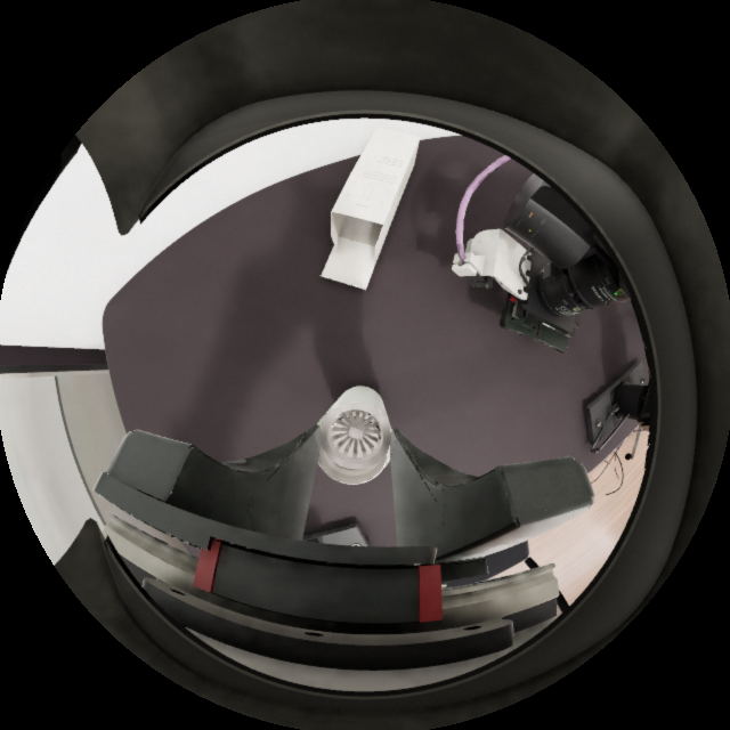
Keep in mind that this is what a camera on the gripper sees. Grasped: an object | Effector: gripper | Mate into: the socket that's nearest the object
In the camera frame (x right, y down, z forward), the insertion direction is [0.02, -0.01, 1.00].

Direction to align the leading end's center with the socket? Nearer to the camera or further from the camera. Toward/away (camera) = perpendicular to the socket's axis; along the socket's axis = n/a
further
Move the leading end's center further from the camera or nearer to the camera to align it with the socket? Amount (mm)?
further, 16 mm
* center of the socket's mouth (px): (351, 452)
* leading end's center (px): (356, 429)
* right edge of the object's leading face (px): (379, 434)
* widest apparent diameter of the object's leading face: 47 px
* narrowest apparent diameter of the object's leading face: 44 px
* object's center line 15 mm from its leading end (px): (355, 436)
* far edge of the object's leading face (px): (352, 451)
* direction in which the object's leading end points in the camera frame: [0.02, 0.00, 1.00]
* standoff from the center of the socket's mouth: 1 mm
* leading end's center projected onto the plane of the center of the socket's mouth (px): (356, 429)
